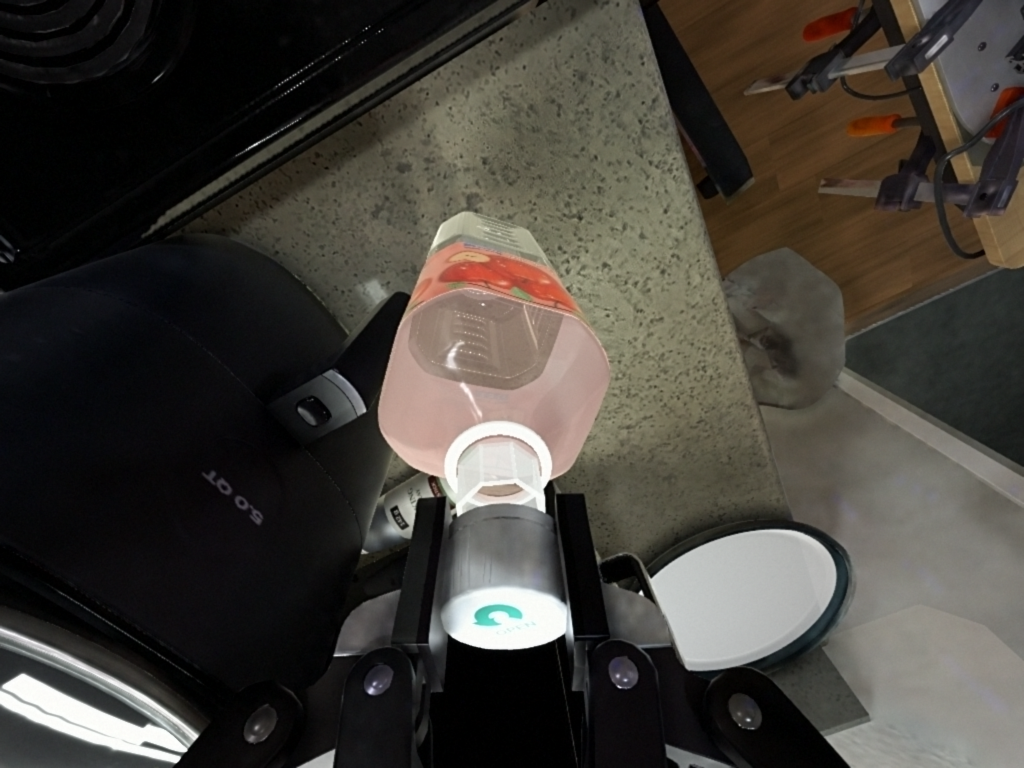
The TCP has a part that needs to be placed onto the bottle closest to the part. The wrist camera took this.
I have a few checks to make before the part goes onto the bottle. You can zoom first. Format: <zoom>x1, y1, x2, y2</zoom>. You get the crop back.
<zoom>390, 430, 610, 650</zoom>
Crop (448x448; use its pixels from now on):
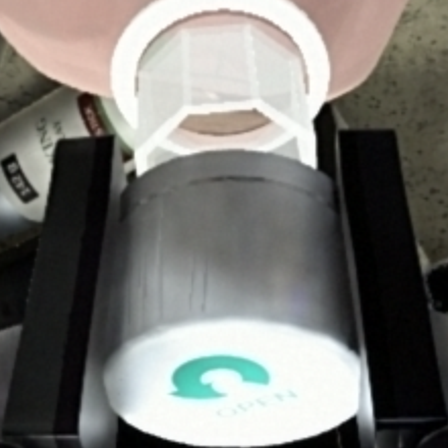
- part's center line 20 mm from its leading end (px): (233, 383)
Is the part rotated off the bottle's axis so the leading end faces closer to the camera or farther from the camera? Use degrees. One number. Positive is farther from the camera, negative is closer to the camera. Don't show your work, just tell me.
-11
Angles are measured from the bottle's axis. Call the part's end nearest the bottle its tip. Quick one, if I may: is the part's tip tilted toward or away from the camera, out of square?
Toward
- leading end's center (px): (233, 225)
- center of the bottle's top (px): (227, 174)
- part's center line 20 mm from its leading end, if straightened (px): (245, 362)
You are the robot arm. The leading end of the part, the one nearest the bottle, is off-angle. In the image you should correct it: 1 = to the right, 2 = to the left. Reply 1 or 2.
2
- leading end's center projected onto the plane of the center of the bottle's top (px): (231, 196)
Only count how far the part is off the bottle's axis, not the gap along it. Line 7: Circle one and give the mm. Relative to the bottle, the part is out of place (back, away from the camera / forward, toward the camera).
Back, away from the camera, 4 mm
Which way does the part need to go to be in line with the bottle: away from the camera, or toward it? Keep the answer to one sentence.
It needs to go toward the camera.
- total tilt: 11 degrees
